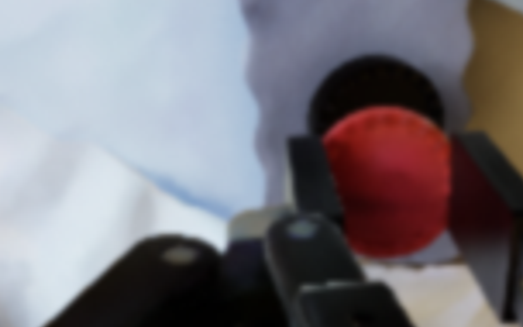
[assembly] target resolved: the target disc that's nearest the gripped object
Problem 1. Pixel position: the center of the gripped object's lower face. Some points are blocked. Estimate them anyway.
(384, 178)
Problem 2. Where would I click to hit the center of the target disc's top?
(380, 127)
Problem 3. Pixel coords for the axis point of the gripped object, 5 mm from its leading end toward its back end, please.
(388, 185)
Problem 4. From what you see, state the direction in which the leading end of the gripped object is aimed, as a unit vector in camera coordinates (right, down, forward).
[-0.06, -0.24, 0.97]
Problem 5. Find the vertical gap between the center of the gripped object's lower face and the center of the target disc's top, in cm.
1.9 cm
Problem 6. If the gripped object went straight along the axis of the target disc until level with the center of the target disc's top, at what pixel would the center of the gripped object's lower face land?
(356, 145)
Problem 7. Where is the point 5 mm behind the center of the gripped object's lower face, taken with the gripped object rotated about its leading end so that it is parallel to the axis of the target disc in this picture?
(392, 188)
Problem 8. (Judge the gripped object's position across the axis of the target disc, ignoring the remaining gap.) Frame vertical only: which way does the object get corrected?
Toward the top
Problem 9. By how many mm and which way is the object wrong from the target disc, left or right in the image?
6 mm left
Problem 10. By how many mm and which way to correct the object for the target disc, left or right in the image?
6 mm right
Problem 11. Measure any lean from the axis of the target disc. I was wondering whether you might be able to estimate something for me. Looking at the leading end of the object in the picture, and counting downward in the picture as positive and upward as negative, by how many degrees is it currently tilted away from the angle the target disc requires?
+9°
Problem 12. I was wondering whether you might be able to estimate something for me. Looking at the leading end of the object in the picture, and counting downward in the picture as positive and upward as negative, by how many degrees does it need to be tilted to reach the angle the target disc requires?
-9°
